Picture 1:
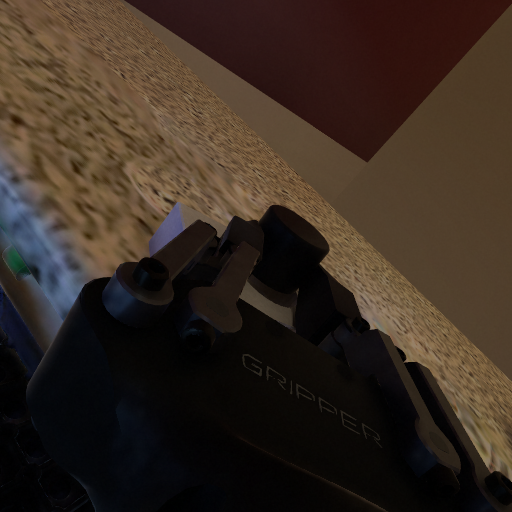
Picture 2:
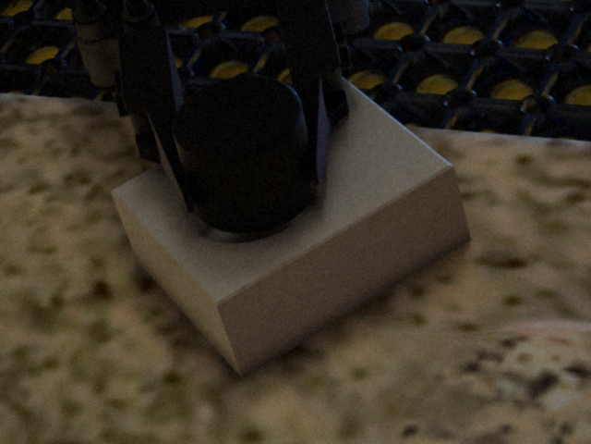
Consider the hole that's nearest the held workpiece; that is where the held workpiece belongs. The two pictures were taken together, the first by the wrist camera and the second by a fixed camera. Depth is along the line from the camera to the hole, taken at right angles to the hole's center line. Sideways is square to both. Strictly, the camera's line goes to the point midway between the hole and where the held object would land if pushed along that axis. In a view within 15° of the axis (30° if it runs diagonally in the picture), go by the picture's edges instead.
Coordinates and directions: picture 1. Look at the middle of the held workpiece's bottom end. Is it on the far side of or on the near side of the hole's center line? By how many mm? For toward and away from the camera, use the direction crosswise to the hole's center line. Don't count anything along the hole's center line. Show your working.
Picture 1: leading end at (268, 268), hole at (266, 276)
Picture 2: leading end at (254, 190), hole at (251, 193)
Let g be the gap along the axis, d the offset away from picture 1's camera, and s the offset to the right in picture 1
s ≈ -1.6 mm
In picture 1 it looks 2.8 mm out along the axis: 0.92 g + 0.38 d = 2.8
In picture 2 it looks 0.4 mm out along the axis: 0.78 g - 0.58 d + 0.22 s = 0.4
Solving: g = 2.3 mm, d = 1.8 mm
Answer: 1.8 mm to the far side

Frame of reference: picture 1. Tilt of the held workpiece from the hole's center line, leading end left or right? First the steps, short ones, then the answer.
Leading end at (268, 268)
20 mm back along its center line: (295, 233)
If it were straight, that would be at (297, 235)
The difference has a component of 3.0 px left
At about 2.4 px/mm, that's 3.0 / 2.4 = 1.2 mm
Its upper end leans asin(1.2 / 20) = 3° that way, so its leading end points right
Answer: Right

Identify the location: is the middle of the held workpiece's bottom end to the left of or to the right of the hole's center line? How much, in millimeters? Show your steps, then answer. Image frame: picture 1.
Leading end at (268, 268), hole at (266, 276)
Gap along the axis ≈ 2.3 mm
Pushed straight in, it lands at (264, 272)
Its miss has a component of 3.7 px left
Scale that way ≈ 2.3 px/mm
Offset = 3.7 / 2.3 = 1.6 mm
Answer: 1.6 mm left
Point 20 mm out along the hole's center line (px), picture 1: (296, 243)
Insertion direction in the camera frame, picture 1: [-0.61, 0.70, 0.36]
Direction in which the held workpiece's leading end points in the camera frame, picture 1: [-0.56, 0.74, 0.37]
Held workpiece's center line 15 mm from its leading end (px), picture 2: (243, 142)
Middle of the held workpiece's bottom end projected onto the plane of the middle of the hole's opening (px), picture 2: (256, 197)
